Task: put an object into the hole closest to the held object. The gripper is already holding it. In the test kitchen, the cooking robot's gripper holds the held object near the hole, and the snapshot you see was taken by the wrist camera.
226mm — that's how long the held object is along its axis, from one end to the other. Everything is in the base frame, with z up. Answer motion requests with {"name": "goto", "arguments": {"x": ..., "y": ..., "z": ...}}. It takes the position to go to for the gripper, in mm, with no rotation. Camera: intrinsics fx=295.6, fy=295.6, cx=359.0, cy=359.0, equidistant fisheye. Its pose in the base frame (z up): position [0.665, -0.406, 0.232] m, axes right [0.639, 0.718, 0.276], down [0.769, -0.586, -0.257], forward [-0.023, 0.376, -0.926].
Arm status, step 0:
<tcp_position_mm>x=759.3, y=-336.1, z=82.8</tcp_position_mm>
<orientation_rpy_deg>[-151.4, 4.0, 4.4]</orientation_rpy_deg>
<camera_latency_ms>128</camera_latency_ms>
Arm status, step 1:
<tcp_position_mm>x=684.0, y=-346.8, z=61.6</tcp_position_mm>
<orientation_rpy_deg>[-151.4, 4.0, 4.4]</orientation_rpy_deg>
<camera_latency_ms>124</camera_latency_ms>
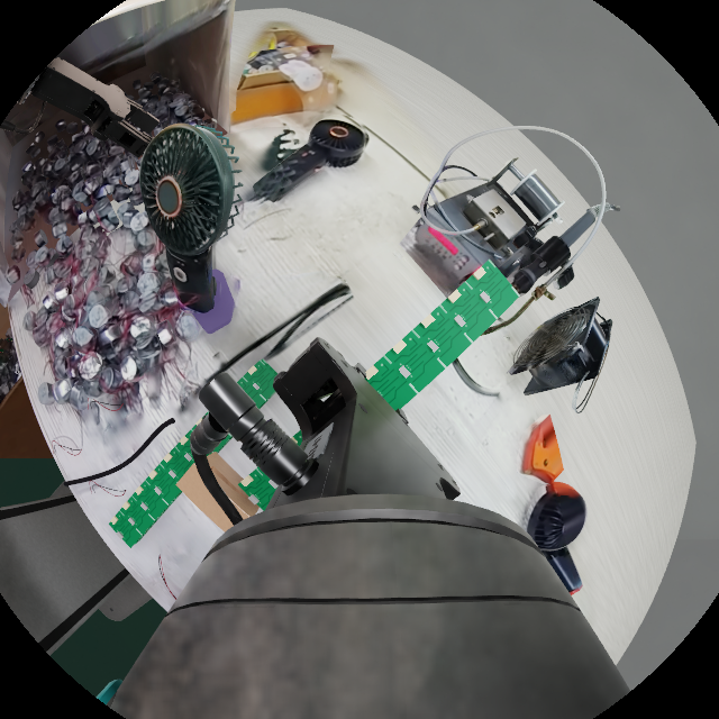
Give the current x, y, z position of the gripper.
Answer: x=684.0, y=-346.8, z=61.6
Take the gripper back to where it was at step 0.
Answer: {"name": "goto", "arguments": {"x": 759.3, "y": -336.1, "z": 82.8}}
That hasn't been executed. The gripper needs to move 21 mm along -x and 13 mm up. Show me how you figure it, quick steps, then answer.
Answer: Now at x=684.0, y=-346.8, z=61.6
Move by x=-21.0, y=0.0, z=13.0
x: 684.0 - 21.0 = 663.0
y: -346.8 + 0.0 = -346.8
z: 61.6 + 13.0 = 74.6
=> {"name": "goto", "arguments": {"x": 663.0, "y": -346.8, "z": 74.6}}
